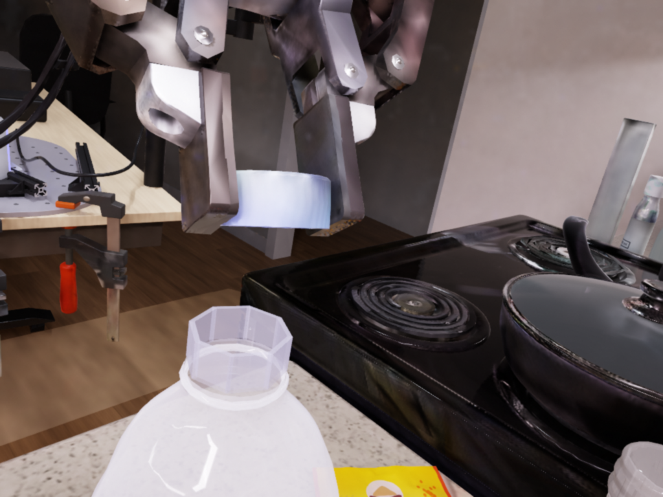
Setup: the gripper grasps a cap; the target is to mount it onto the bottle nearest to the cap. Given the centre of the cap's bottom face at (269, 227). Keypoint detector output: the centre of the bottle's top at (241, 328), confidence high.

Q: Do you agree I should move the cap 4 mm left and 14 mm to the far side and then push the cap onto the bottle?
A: Not yet. That move goes the wrong way. Swing the cap's upper end 6 deg right and 19 deg to the near side, pivoting on its bottom. Move the cap 4 mm left and 14 mm to the near side. Then guide it straight on.
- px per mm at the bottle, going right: 3.8
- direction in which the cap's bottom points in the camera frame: [-0.04, 1.00, 0.04]
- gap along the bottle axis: 25 mm
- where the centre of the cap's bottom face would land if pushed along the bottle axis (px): (258, 306)
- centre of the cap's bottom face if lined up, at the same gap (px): (251, 242)
